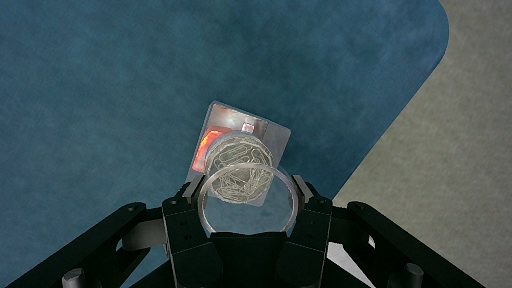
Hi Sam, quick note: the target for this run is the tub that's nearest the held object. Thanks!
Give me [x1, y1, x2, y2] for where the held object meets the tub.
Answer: [150, 118, 320, 288]
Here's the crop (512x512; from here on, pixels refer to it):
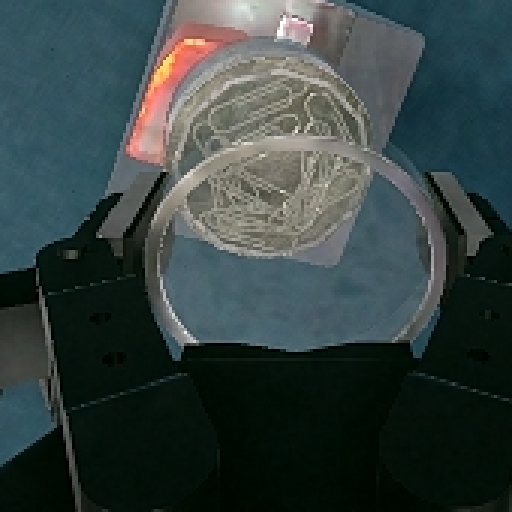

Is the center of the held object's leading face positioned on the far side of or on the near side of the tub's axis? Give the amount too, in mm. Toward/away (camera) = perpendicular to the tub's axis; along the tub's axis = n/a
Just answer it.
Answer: far side, 3 mm

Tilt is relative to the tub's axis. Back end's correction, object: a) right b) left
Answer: a

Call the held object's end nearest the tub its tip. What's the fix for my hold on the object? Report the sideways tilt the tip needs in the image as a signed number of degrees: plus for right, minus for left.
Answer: -10°

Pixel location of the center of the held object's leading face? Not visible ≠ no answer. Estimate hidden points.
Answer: (296,238)

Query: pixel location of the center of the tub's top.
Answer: (275,167)

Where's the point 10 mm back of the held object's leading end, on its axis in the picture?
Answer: (296,267)

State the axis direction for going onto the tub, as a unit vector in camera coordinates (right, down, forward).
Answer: [-0.19, -0.23, 0.95]

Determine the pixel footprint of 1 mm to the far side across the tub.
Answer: 3.4

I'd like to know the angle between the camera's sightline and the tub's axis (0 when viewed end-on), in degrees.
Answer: 23 degrees

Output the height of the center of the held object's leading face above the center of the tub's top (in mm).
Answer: 36 mm

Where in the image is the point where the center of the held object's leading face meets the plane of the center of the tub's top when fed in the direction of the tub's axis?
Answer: (276,176)

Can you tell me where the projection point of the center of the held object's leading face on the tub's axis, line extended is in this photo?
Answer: (295,227)
